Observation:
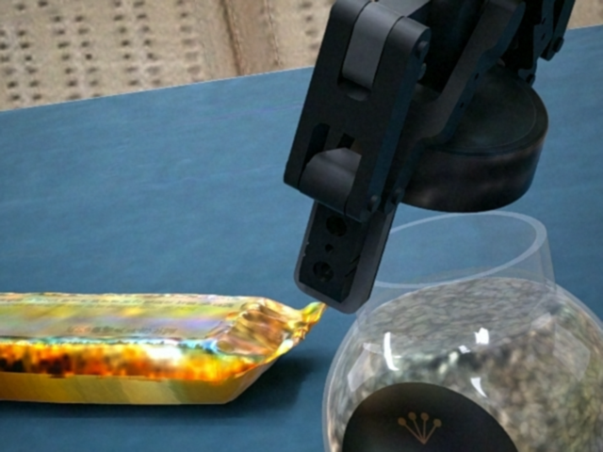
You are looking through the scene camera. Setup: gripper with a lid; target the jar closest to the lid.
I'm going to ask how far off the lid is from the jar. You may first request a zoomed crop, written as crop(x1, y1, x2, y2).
crop(190, 0, 540, 350)
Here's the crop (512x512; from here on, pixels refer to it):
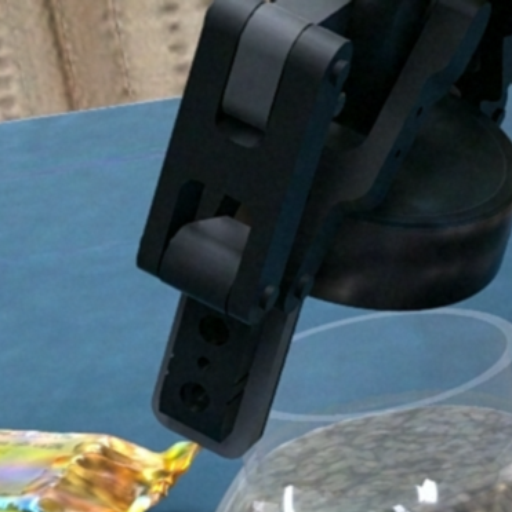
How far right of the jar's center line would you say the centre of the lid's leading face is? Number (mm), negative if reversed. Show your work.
Lower end at (343, 219), jar at (374, 362)
Gap along the axis ≈ 31.3 mm
Pushed straight on, it lands at (370, 363)
Its miss has a component of 4.0 px left
Scale that way ≈ 4.91 px/mm
Offset = 4.0 / 4.91 = 0.8 mm
Answer: -0.8
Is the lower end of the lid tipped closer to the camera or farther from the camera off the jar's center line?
farther
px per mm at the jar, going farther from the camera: 1.7
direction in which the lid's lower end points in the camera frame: [-0.21, 0.81, 0.54]
